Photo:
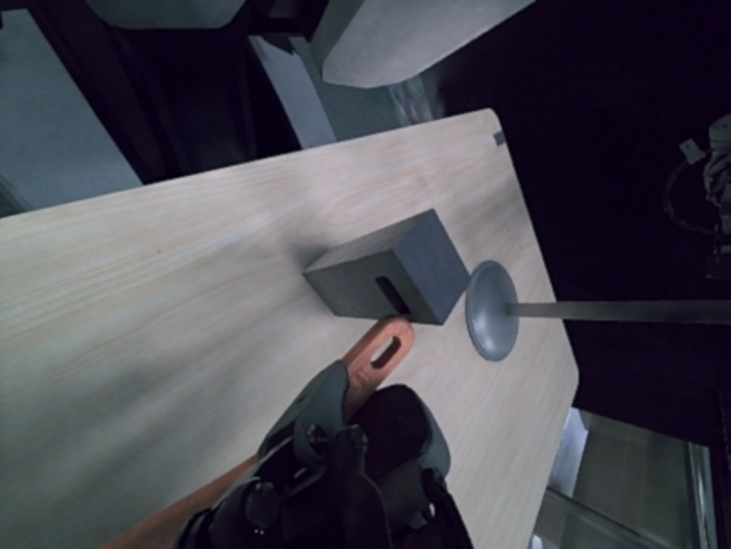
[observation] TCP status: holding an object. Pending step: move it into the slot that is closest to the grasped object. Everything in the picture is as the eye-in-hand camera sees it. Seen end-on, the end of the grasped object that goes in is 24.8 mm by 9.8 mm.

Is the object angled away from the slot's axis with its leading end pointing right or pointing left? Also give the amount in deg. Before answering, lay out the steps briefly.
Leading end at (407, 321)
30 mm back along its center line: (369, 361)
If it were straight, that would be at (375, 364)
The difference has a component of 5.8 px left
At about 1.99 px/mm, that's 5.8 / 1.99 = 2.9 mm
Its back end leans asin(2.9 / 30) = 6° that way, so its leading end points right
=> Right, 6°

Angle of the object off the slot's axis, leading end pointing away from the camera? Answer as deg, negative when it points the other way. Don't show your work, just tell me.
-17

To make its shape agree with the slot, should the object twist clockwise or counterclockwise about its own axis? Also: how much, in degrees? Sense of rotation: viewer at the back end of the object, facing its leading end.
Counterclockwise, 2°

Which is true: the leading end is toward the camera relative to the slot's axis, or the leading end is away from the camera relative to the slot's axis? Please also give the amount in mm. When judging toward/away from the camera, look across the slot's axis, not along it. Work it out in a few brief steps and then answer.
Leading end at (407, 321), slot at (392, 296)
Gap along the axis ≈ 2.0 mm
Pushed straight in, it lands at (409, 318)
Its miss has a component of 7.8 px away from the camera
Scale that way ≈ 0.89 px/mm
Offset = 7.8 / 0.89 = 8.8 mm
=> Away, 8.8 mm

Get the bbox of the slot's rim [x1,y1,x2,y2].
[374, 276, 411, 314]

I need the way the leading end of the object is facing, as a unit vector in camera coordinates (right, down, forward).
[0.71, -0.68, 0.21]

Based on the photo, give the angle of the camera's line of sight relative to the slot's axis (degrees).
59°

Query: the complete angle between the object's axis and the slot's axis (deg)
18°

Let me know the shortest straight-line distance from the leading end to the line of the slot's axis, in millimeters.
17.0 mm
